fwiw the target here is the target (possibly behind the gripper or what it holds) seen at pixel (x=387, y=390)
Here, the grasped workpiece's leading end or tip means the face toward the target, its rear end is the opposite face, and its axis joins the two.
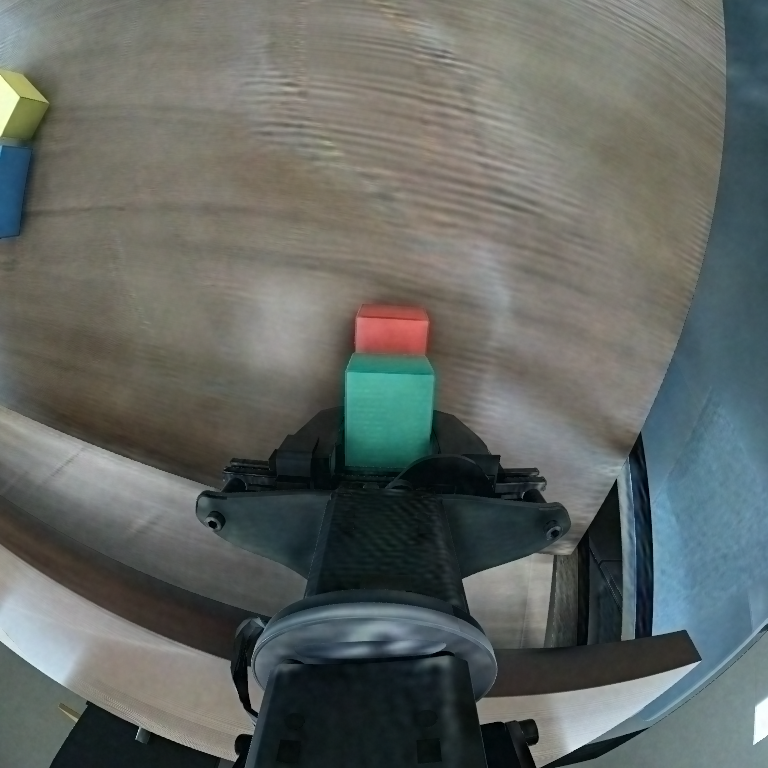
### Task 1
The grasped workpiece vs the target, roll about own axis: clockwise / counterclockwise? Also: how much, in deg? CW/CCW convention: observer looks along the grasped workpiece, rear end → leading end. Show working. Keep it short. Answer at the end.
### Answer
Across its leading end, its midline runs from (351, 423) to (422, 425)
Matched to the target, that would run from (351, 422) to (422, 426)
So it's rolled about 2° counterclockwise
Final answer: Counterclockwise, 2 degrees
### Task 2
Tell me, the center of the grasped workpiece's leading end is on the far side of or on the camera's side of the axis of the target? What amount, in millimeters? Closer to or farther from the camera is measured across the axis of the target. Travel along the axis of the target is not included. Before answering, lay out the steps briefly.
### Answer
Leading end at (386, 424), target at (387, 390)
Gap along the axis ≈ 5.3 mm
Pushed straight on, it lands at (386, 419)
Its miss has a component of 28.8 px away from the camera
Scale that way ≈ 2.18 px/mm
Offset = 28.8 / 2.18 = 13.2 mm
Final answer: Far side, 13.2 mm
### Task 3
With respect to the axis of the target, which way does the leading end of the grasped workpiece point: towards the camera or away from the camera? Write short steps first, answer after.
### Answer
If it were straight, the grasped workpiece would be seen about 27° from end-on
It's seen about 23° from end-on
Its rear end leans 27 - 23 = 4° towards the camera, so its leading end points away from the camera
Final answer: Away
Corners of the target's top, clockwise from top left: (354, 314), (430, 319), (416, 456), (350, 451)
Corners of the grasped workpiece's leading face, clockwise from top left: (351, 351), (426, 354), (417, 487), (351, 485)
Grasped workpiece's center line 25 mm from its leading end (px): (386, 452)
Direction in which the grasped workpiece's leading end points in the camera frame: [0.01, -0.29, 0.96]
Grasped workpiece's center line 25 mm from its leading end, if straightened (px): (384, 456)
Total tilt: 5 degrees
